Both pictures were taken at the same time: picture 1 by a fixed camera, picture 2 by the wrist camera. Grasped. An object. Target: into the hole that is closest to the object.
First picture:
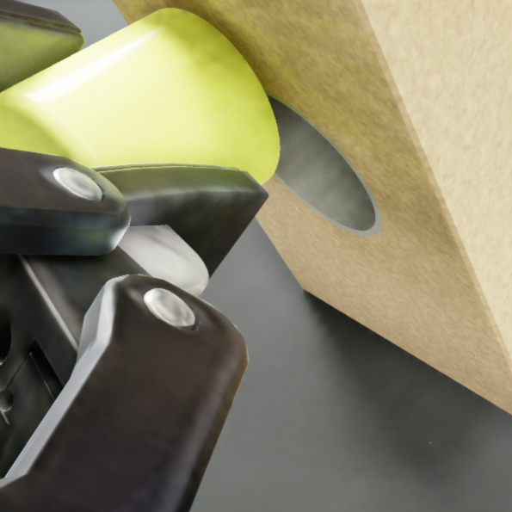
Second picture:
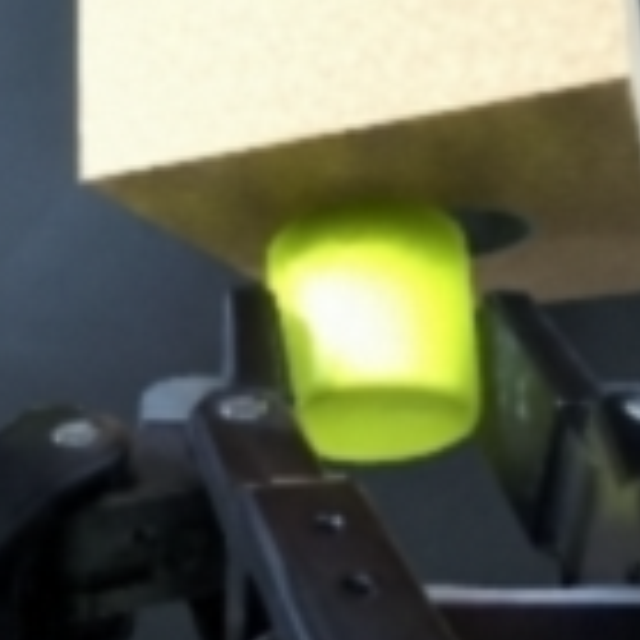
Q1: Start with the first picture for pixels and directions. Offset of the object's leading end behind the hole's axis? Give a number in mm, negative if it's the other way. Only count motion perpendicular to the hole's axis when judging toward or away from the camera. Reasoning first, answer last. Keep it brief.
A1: The first picture: leading end at (209, 100), hole at (303, 162)
The second picture: leading end at (365, 254), hole at (432, 238)
Let g be the gap along the axis, d the offset away from the first picture's camera, and s the offset downward in the first picture
s ≈ -17.5 mm
In the first picture it looks 3.5 mm out along the axis: 0.95 g + 0.31 d + 0.02 s = 3.5
In the second picture it looks -10.3 mm across the axis (right is positive): -0.62 d + 0.78 s = -10.3
Solving: g = 5.8 mm, d = -5.4 mm
=> -5.4
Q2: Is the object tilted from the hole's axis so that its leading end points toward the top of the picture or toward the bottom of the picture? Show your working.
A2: Leading end at (209, 100)
20 mm back along its center line: (107, 162)
If it were straight, that would be at (116, 186)
The difference has a component of 21.5 px toward the top of the picture
At about 7.04 px/mm, that's 21.5 / 7.04 = 3.1 mm
Its tail end leans asin(3.1 / 20) = 9° that way, so its leading end points toward the bottom of the picture
=> down
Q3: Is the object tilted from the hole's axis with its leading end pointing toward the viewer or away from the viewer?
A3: away
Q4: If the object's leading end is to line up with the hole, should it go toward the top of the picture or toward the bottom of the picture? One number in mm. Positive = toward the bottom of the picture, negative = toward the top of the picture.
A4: 17.5
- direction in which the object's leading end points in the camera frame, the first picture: [0.61, -0.55, 0.57]
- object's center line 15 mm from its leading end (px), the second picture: (371, 338)
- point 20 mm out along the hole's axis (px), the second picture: (438, 355)
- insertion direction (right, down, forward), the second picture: [-0.02, -0.99, 0.13]
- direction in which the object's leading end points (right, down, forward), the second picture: [0.01, -0.91, 0.41]
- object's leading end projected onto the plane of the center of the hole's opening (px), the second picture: (364, 218)
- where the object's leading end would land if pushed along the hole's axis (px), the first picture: (235, 76)
